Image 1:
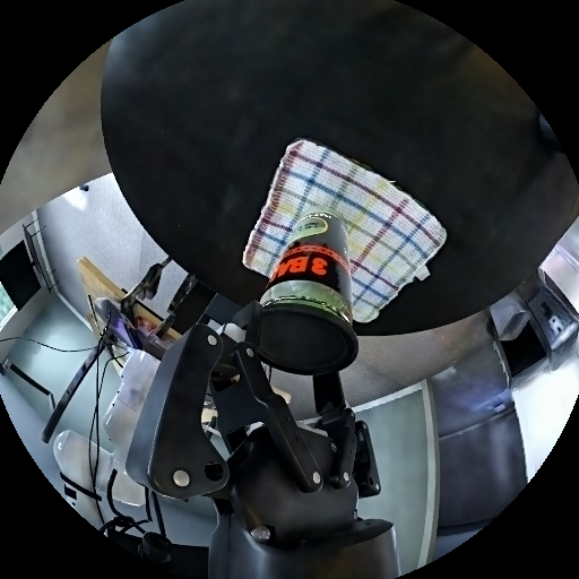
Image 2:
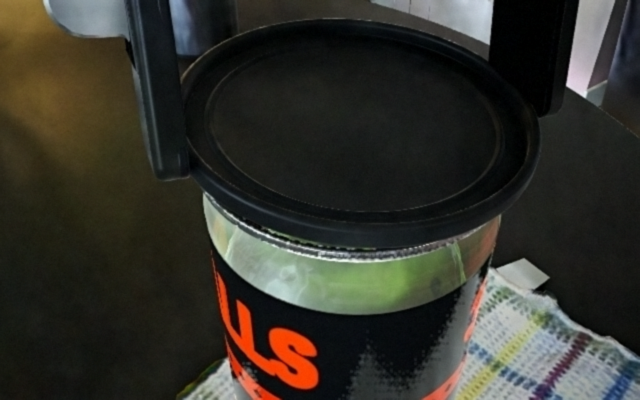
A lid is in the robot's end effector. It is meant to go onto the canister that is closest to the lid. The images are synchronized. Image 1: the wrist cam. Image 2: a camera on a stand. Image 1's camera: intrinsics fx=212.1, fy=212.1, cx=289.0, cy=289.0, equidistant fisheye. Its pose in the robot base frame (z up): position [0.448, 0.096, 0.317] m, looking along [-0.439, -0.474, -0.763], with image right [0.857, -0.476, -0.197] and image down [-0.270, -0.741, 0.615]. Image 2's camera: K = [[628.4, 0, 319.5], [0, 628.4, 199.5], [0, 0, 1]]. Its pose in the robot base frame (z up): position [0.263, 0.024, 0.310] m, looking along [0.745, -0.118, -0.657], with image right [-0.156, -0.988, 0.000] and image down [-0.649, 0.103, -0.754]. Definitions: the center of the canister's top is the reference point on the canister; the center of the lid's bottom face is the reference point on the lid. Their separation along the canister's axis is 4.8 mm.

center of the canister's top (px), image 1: (300, 338)
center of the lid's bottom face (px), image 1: (298, 343)
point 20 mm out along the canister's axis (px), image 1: (295, 361)
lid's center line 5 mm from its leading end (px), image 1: (297, 349)
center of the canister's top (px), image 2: (354, 137)
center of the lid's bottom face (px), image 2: (354, 121)
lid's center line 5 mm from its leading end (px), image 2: (356, 102)
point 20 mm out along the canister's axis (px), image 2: (357, 60)
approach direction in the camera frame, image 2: [0.00, 0.75, 0.66]
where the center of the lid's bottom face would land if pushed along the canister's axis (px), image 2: (353, 138)
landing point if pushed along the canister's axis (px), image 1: (300, 338)
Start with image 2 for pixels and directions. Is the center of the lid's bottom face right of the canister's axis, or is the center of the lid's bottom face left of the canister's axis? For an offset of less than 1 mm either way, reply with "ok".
ok
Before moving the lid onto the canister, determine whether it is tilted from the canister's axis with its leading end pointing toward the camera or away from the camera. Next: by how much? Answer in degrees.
away, 1°
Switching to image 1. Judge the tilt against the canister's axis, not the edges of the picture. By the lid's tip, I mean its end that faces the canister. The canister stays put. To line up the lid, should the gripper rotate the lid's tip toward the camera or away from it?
Rotate the tip 3° away from the camera.
